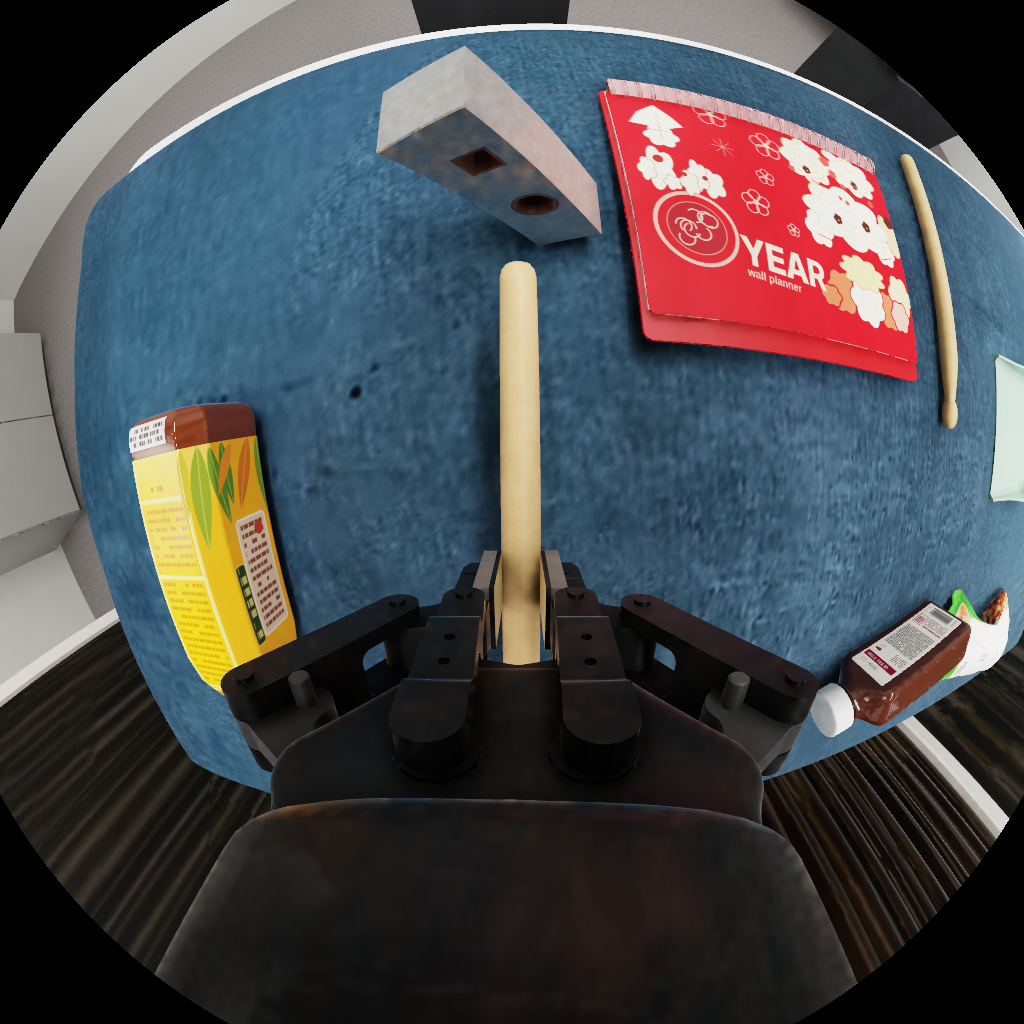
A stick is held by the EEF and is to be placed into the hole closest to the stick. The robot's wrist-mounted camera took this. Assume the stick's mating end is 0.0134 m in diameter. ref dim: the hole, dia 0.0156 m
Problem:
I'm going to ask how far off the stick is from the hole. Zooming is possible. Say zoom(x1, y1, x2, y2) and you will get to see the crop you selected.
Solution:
zoom(370, 170, 660, 460)
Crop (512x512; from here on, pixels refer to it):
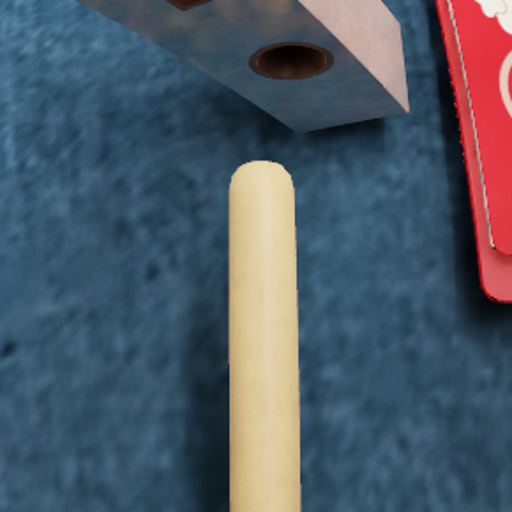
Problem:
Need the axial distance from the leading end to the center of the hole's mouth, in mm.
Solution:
30 mm
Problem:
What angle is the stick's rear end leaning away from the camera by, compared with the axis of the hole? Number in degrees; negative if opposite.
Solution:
-0.5
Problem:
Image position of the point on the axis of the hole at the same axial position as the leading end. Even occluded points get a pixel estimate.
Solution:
[298, 176]
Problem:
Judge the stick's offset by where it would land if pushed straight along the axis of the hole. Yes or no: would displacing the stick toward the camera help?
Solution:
No
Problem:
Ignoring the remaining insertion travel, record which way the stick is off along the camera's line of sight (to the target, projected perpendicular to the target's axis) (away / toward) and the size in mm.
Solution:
Toward, 9 mm
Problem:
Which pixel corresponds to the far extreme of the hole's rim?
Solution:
[291, 76]
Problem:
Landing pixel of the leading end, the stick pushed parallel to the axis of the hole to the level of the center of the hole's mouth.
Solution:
[255, 44]
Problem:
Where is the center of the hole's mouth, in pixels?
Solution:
[291, 61]
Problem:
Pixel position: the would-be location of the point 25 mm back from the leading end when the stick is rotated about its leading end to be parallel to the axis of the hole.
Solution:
[266, 276]
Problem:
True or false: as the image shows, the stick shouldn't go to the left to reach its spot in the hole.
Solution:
True
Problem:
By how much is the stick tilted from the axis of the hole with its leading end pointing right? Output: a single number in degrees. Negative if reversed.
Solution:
1.4
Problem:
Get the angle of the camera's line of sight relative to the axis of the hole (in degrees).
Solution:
60.7°
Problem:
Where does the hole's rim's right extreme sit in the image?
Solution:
[326, 61]
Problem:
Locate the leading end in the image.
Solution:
[260, 164]
